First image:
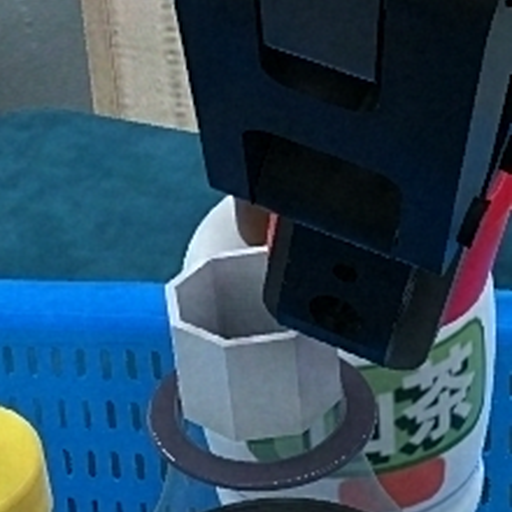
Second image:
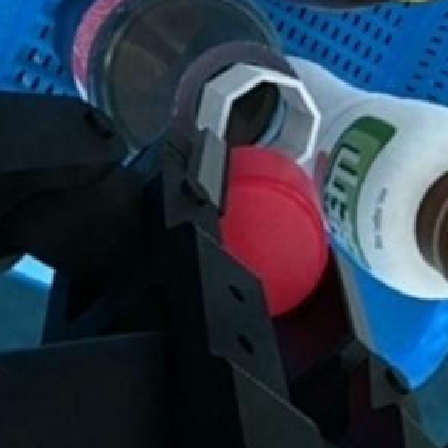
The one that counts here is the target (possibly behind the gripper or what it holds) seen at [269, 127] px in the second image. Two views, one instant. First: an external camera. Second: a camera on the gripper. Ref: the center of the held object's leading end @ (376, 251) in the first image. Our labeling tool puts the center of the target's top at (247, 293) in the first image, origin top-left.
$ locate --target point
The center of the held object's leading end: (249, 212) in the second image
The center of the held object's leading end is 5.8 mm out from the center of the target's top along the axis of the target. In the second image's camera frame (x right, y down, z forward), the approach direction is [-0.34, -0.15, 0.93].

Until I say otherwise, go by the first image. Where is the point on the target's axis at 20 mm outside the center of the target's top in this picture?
(235, 177)

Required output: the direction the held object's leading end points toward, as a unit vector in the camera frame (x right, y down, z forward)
[0.06, 0.67, 0.74]

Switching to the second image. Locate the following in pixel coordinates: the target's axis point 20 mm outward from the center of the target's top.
(302, 148)

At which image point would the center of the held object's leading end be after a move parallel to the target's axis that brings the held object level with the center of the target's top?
(241, 204)

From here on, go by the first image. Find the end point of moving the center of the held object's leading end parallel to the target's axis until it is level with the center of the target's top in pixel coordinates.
(378, 284)

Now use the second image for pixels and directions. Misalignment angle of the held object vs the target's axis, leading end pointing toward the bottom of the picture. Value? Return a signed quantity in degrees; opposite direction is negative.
-4

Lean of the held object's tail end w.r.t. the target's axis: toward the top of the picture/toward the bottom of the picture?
Down

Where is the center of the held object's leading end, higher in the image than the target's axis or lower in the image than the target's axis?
Lower

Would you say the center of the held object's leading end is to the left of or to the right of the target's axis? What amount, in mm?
Left, 7 mm

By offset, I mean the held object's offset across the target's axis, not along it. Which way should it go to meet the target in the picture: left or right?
Right

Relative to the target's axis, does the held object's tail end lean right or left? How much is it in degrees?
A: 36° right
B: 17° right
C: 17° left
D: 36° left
C

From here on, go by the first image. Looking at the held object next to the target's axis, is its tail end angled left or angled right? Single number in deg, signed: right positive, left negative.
10
